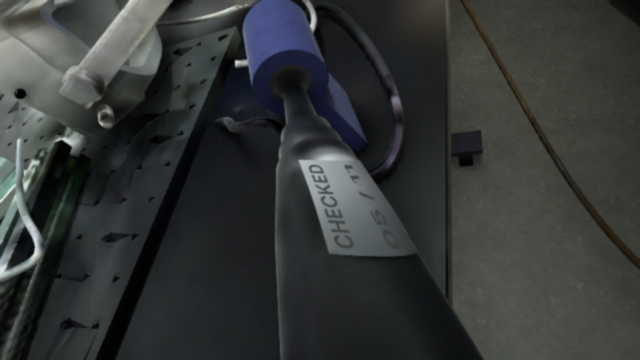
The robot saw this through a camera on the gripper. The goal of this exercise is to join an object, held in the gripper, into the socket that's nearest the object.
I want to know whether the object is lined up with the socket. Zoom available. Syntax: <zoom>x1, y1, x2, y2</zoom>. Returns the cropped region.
<zoom>230, 30, 380, 180</zoom>
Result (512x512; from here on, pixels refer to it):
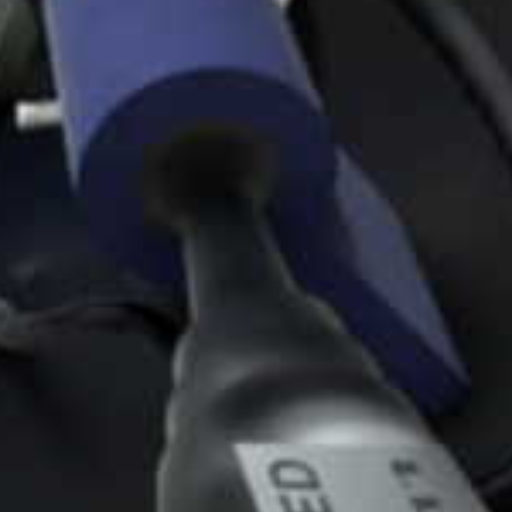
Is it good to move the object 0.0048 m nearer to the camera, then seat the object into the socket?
Not yet. Tilt the object's tail end 4° further from the camera, pivoting on its leading end. Then make that move, and guide it straight in.
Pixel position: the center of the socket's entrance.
(209, 186)
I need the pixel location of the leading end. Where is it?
(220, 221)
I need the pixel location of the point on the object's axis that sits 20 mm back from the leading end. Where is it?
(247, 313)
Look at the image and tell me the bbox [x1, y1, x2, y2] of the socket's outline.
[147, 132, 270, 237]
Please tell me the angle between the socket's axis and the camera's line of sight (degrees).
36
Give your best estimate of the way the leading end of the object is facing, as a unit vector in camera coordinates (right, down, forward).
[-0.21, -0.70, 0.69]
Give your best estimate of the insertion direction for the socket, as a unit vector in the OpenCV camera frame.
[-0.21, -0.74, 0.63]
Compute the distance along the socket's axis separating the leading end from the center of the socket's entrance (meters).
0.0012
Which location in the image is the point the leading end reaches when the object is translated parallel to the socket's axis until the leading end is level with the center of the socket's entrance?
(218, 216)
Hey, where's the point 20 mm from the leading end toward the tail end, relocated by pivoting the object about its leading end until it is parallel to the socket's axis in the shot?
(248, 322)
